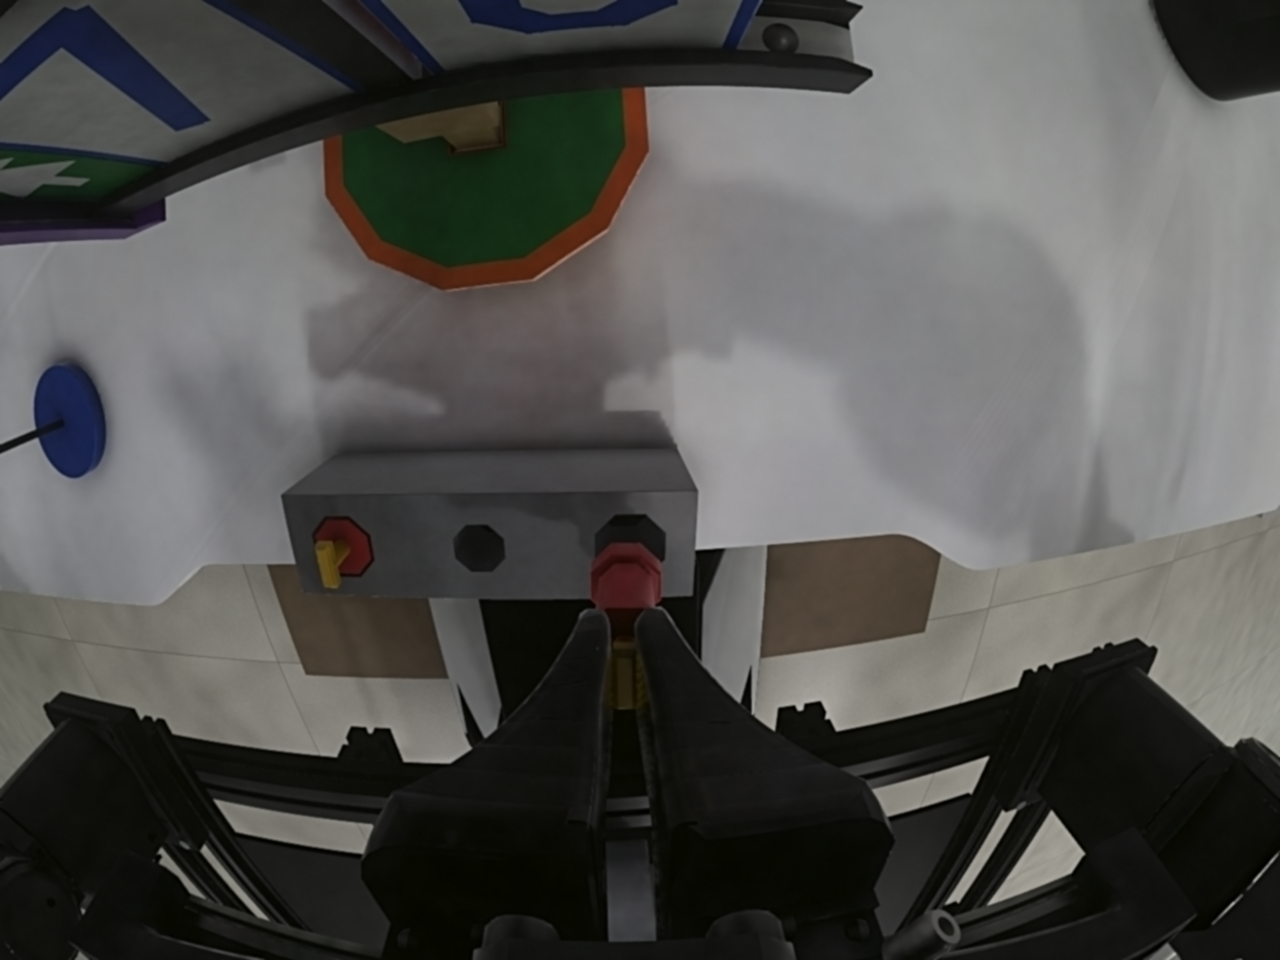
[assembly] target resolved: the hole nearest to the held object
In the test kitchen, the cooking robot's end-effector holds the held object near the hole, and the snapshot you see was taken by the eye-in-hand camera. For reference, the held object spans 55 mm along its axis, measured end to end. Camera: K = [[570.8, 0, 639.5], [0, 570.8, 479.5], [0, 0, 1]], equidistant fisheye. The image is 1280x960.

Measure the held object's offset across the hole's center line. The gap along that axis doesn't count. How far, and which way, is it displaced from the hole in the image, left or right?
2 mm left

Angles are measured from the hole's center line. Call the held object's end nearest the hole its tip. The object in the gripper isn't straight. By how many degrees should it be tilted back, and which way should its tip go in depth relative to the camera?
5°, tip toward the camera

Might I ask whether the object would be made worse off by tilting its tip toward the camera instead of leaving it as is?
No

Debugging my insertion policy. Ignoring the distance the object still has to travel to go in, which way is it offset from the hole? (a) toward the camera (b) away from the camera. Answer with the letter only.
b

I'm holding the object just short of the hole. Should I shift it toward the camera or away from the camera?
I should shift it toward the camera.

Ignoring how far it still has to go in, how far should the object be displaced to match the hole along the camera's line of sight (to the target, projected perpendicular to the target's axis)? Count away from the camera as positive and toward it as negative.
-2 mm

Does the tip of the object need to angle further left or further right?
Further left
